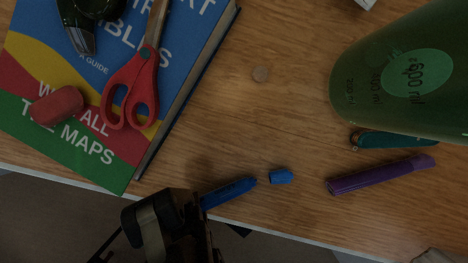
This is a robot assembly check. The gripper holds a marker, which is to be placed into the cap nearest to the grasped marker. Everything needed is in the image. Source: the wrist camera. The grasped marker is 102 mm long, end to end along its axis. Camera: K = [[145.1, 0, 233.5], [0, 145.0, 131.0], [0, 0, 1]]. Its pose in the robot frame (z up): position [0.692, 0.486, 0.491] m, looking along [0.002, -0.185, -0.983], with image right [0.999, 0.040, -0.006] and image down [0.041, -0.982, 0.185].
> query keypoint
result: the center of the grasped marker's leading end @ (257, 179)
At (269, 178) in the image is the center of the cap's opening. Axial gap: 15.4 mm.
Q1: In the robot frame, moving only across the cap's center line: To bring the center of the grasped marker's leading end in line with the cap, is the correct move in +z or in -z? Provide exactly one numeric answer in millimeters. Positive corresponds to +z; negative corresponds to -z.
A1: 2.1

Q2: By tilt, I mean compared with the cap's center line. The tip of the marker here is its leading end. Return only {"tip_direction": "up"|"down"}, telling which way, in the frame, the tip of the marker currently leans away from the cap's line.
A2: {"tip_direction": "up"}

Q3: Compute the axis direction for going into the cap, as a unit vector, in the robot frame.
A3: [0.98, 0.19, 0.00]

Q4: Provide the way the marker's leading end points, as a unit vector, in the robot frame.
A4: [0.91, 0.40, -0.14]

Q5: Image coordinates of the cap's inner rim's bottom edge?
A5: (270, 183)

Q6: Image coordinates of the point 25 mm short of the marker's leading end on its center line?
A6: (238, 187)

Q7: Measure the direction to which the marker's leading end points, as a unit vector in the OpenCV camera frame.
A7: [0.92, -0.38, 0.07]

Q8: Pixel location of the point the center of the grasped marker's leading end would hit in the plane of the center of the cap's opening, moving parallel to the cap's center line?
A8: (269, 177)
